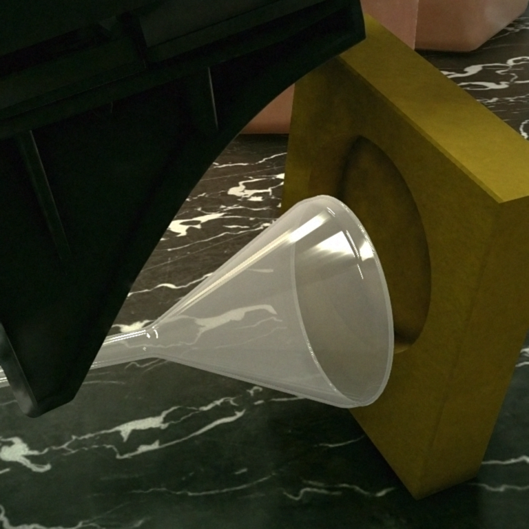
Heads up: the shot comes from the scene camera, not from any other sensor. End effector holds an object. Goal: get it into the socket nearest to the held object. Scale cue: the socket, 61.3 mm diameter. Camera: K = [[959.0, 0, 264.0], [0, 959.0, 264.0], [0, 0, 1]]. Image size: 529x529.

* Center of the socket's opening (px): [363, 244]
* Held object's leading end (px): [339, 300]
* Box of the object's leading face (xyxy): [293, 195, 394, 405]
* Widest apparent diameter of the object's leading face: 214 px
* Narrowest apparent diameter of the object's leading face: 92 px
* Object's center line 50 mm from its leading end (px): [170, 337]
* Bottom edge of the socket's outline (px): [394, 353]
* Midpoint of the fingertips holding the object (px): [81, 377]
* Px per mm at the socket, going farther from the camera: 1.8
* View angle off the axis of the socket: 60°
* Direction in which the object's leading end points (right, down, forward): [0.91, -0.18, 0.36]
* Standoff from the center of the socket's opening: 5 mm
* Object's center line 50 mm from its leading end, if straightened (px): [175, 347]
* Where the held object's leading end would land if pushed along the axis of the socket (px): [354, 296]

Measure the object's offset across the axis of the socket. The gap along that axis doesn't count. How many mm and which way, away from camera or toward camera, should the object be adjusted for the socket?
13 mm toward the camera.

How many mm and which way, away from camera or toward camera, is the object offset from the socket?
13 mm away from the camera.

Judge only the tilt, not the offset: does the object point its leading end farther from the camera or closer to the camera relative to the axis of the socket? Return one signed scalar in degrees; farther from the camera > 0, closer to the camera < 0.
-2

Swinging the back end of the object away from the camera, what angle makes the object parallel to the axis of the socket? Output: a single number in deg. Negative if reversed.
-2

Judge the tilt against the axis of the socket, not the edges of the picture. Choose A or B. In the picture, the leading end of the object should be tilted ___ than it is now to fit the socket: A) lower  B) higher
B

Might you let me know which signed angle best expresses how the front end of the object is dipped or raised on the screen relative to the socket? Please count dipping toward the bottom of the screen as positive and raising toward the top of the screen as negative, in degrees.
+3°
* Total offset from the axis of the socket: 19 mm
